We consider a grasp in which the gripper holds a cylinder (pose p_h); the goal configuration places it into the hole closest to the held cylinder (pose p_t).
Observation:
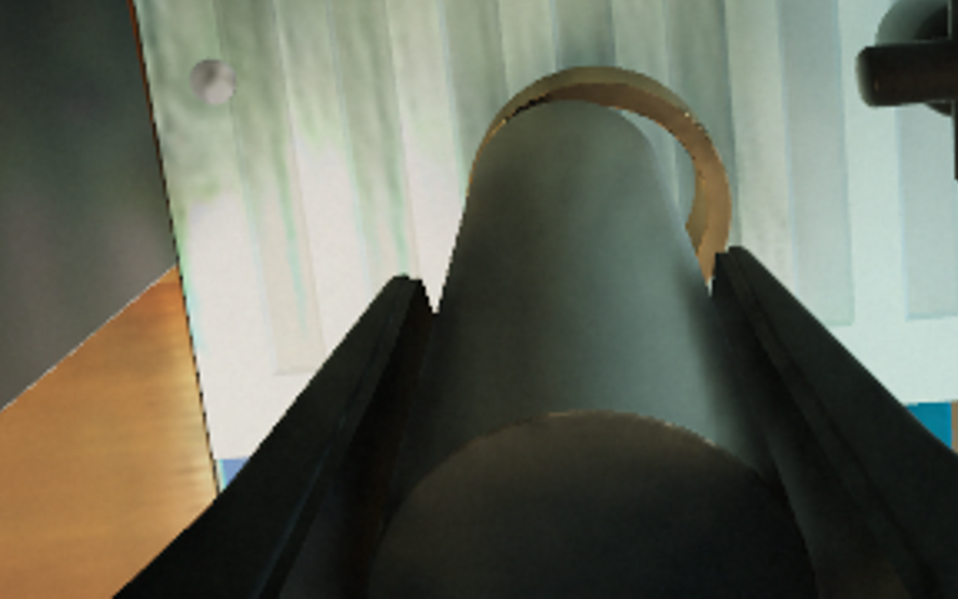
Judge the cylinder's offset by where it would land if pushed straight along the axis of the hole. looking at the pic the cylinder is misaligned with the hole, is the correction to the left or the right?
to the right

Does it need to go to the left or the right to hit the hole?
right

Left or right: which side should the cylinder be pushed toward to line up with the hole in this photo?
right

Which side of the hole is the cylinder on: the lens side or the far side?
the lens side

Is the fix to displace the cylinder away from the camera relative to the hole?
Yes
